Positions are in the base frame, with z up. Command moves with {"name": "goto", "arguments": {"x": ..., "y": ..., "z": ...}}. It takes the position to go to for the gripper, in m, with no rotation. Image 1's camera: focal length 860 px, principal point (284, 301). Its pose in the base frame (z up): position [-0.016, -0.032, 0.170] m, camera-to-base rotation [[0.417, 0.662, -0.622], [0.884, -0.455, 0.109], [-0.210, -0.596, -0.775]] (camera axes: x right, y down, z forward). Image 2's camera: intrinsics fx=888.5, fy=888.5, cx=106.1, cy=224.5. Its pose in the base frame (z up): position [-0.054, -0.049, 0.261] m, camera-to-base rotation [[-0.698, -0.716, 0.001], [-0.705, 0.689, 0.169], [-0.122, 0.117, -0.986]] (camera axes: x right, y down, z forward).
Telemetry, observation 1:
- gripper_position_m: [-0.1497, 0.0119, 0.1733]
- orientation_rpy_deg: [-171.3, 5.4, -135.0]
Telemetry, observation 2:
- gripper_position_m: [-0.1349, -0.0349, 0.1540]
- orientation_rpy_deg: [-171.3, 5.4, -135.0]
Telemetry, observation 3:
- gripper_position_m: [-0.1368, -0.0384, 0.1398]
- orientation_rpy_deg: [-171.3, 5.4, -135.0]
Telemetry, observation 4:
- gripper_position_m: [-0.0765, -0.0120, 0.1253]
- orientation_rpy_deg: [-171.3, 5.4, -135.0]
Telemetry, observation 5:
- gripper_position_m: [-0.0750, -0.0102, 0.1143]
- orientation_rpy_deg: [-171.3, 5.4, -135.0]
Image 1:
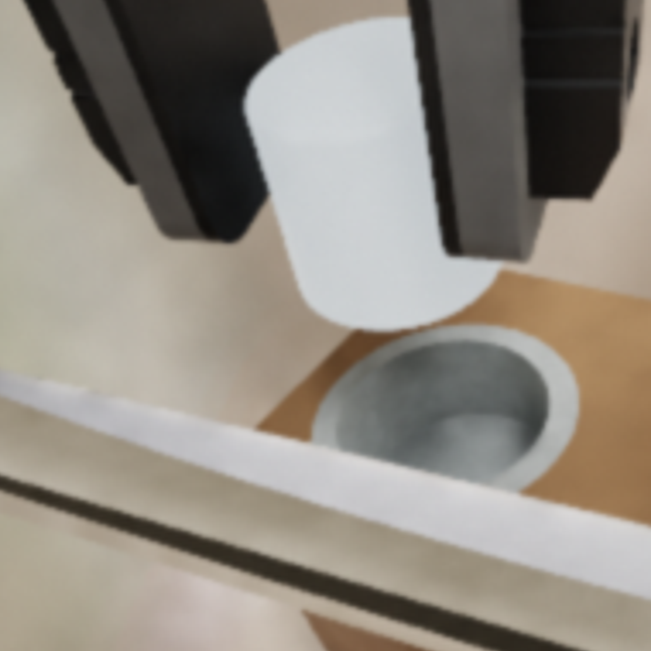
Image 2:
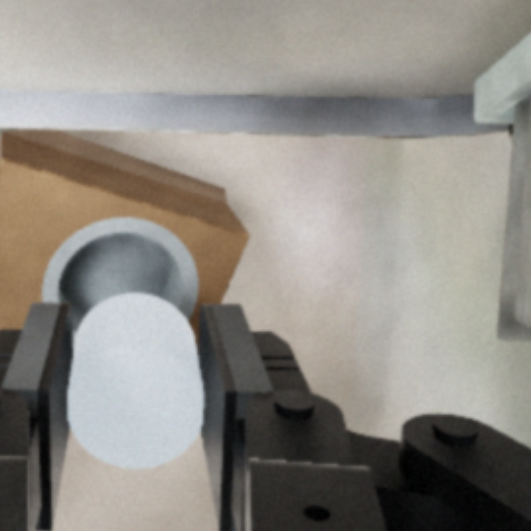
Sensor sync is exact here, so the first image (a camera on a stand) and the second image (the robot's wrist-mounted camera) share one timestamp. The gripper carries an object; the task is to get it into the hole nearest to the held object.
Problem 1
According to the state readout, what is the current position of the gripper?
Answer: [-0.0750, -0.0102, 0.1143]

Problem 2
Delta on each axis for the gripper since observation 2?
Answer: [0.0599, 0.0247, -0.0397]

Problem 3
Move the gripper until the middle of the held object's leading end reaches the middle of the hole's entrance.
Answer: {"name": "goto", "arguments": {"x": -0.0664, "y": -0.0118, "z": 0.0936}}

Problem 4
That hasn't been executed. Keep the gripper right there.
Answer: {"name": "goto", "arguments": {"x": -0.0750, "y": -0.0102, "z": 0.1143}}
